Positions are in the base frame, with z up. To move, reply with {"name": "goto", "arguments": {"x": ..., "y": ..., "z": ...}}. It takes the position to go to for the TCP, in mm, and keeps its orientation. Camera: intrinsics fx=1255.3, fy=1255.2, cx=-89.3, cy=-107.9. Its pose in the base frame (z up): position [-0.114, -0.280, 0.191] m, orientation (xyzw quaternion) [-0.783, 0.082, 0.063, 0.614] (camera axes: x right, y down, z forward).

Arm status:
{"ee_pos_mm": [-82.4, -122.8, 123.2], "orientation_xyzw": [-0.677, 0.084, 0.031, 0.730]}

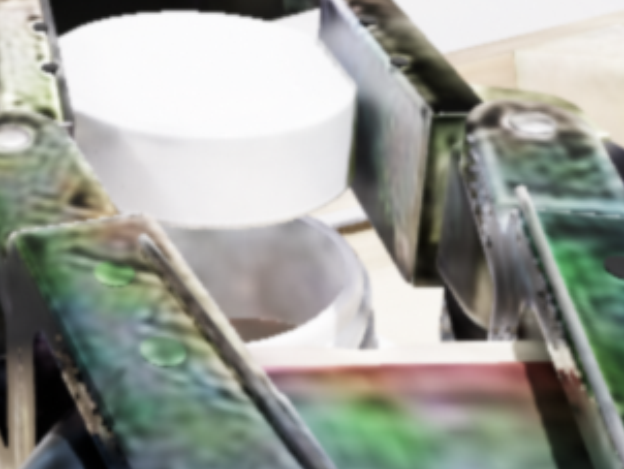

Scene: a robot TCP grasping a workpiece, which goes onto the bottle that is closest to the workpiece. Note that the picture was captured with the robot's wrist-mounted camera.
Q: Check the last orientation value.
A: [-0.677, 0.084, 0.031, 0.730]
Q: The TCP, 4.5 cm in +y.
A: {"name": "goto", "arguments": {"x": -82.4, "y": -77.8, "z": 123.2}}
